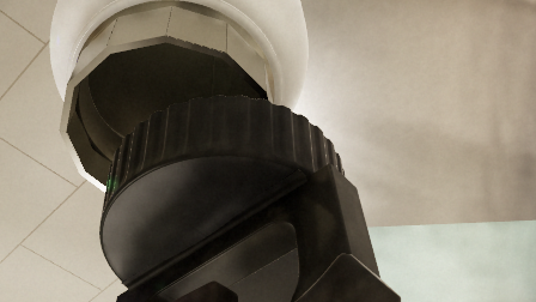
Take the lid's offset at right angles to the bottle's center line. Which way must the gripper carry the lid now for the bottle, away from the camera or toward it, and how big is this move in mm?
Toward the camera, 12.9 mm.
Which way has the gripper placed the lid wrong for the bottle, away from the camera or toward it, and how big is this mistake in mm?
Away from the camera, 12.9 mm.
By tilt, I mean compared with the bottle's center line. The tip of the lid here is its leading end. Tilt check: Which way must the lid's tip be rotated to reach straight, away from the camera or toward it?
The tip must be rotated 4.1° away from the camera.
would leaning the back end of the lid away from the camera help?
no
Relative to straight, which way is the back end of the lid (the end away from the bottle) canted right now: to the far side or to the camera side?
Far side
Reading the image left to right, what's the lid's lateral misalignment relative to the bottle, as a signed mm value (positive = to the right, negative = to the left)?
+18.5 mm
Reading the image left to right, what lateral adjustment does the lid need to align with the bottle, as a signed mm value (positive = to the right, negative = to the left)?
-18.5 mm
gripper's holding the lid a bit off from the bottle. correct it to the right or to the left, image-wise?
to the left
